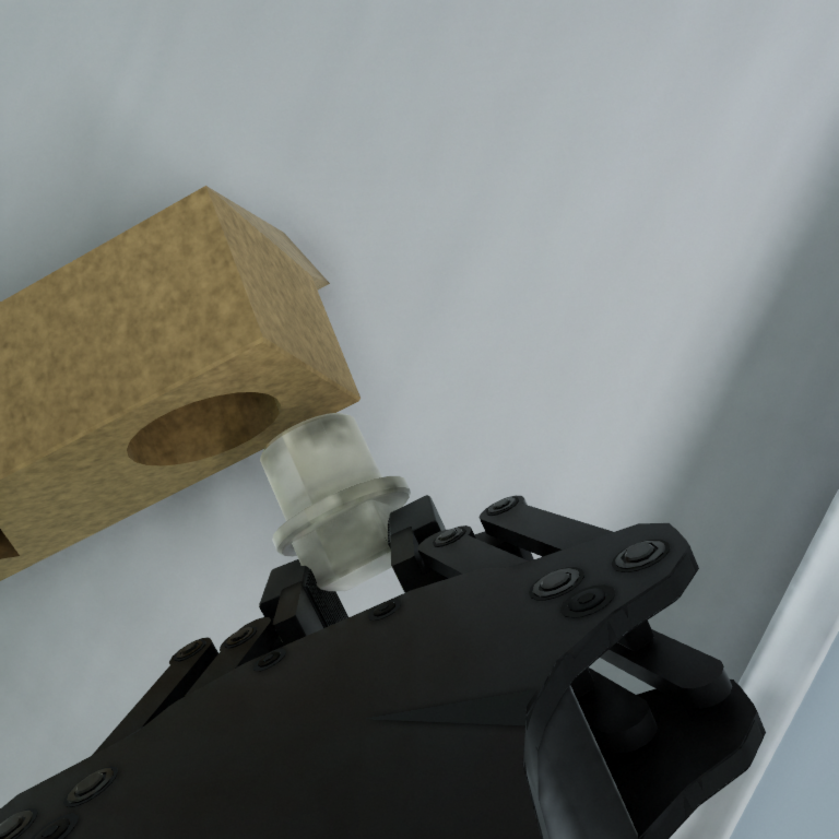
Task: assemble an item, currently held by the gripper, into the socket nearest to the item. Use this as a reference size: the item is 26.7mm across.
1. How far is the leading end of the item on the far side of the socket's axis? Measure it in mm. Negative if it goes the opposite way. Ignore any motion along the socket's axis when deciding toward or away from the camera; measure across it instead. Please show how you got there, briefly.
Leading end at (306, 436), socket at (205, 430)
Gap along the axis ≈ 8.4 mm
Pushed straight in, it lands at (291, 398)
Its miss has a component of 2.3 px nearer to the camera
Scale that way ≈ 1.9 px/mm
Offset = 2.3 / 1.9 = 1.2 mm
Answer: -1.2
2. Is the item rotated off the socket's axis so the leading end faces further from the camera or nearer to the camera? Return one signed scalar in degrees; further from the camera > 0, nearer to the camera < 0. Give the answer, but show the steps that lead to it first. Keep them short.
If it were straight, the item would be seen about 71° from end-on
It's seen about 72° from end-on
Its tail end leans 72 - 71 = 1° further from the camera, so its leading end points nearer to the camera
Answer: -1
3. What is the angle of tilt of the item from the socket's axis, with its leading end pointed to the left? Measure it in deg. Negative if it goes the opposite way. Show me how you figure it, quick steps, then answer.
Leading end at (306, 436)
20 mm back along its center line: (348, 530)
If it were straight, that would be at (342, 532)
The difference has a component of 6.5 px to the right
At about 5.46 px/mm, that's 6.5 / 5.46 = 1.2 mm
Its tail end leans asin(1.2 / 20) = 3° that way, so its leading end points to the left
Answer: +3
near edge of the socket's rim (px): (191, 402)
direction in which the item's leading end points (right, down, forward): [-0.43, -0.86, 0.28]
